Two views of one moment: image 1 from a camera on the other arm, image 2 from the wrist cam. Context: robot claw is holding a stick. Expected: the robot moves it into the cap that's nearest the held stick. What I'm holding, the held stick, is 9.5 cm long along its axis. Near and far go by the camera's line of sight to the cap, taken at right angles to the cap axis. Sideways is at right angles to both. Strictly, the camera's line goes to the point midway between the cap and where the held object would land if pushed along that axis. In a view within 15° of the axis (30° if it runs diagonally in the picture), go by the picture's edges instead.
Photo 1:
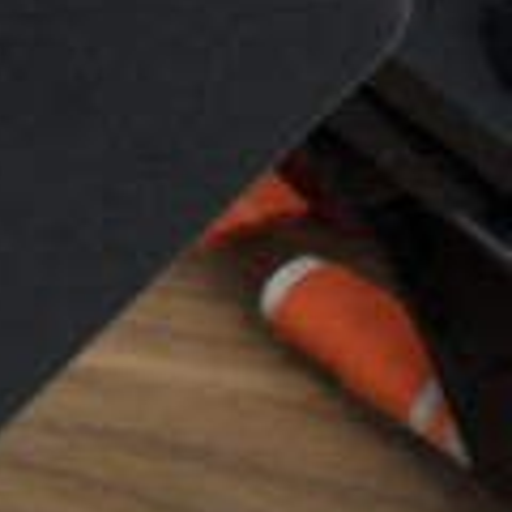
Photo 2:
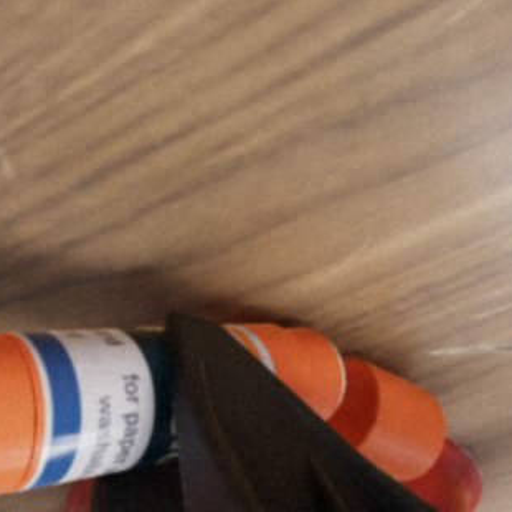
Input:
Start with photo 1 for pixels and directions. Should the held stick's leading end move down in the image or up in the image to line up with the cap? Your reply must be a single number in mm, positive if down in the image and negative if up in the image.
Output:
-4.5
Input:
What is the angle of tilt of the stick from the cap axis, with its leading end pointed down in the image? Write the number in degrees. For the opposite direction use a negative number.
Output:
+19
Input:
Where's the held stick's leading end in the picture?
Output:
[287, 286]
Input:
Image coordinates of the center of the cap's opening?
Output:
[252, 227]
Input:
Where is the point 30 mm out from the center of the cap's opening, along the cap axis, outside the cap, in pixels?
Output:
[392, 361]
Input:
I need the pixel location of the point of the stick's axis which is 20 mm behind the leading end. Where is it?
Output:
[405, 361]
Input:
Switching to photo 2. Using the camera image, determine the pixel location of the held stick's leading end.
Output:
[312, 375]
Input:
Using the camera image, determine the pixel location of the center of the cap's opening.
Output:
[339, 406]
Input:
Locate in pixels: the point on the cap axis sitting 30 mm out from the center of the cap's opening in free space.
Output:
[250, 370]
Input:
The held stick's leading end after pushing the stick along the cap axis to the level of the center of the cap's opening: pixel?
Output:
[347, 390]
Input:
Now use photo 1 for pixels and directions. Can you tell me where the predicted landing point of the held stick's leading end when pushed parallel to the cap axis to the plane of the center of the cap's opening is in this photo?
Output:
[232, 233]
